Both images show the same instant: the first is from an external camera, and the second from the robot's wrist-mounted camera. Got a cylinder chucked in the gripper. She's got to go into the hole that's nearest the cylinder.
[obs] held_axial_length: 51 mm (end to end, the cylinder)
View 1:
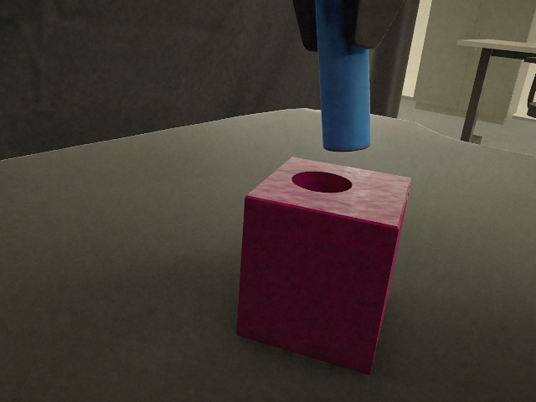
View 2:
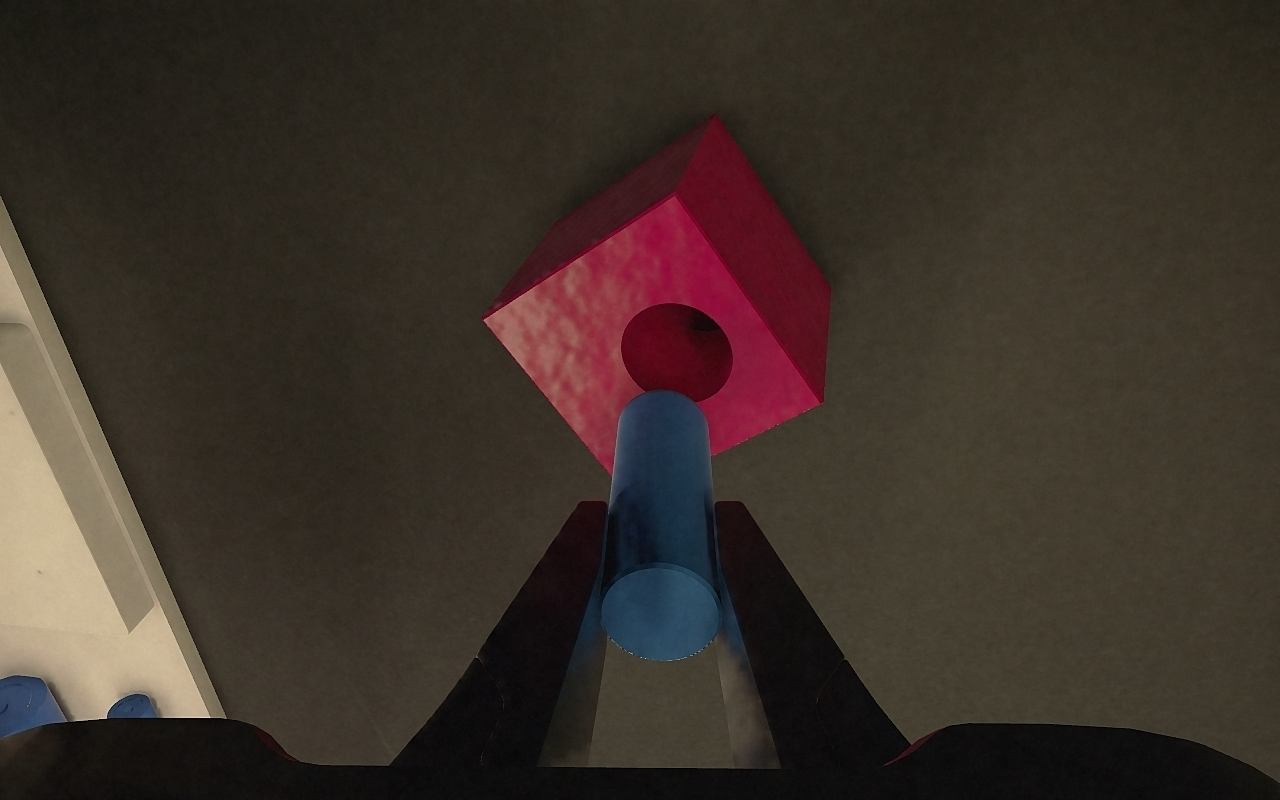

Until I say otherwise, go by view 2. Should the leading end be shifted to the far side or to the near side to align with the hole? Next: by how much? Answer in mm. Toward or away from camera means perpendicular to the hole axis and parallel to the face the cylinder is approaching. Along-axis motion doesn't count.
8.9 mm to the near side
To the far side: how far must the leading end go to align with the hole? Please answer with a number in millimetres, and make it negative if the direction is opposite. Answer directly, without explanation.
-8.9
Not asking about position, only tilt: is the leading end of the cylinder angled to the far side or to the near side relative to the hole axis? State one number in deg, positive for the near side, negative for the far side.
-7.2
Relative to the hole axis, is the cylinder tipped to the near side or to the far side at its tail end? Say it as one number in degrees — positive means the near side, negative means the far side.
+7.2
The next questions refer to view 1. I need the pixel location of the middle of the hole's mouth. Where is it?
(321, 181)
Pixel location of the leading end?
(347, 147)
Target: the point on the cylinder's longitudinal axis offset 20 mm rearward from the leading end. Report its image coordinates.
(344, 86)
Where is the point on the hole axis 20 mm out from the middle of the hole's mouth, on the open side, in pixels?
(329, 122)
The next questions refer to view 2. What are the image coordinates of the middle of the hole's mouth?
(676, 355)
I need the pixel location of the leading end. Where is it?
(663, 429)
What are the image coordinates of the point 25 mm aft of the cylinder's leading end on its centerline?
(661, 506)
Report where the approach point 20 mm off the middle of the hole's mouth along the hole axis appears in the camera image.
(656, 412)
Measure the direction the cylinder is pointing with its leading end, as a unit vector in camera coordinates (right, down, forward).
[0.03, -0.45, 0.89]
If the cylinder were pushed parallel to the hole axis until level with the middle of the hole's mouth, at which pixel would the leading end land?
(673, 397)
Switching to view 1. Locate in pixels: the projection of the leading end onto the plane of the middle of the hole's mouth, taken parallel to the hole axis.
(342, 178)
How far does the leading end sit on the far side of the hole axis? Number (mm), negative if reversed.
+6.0
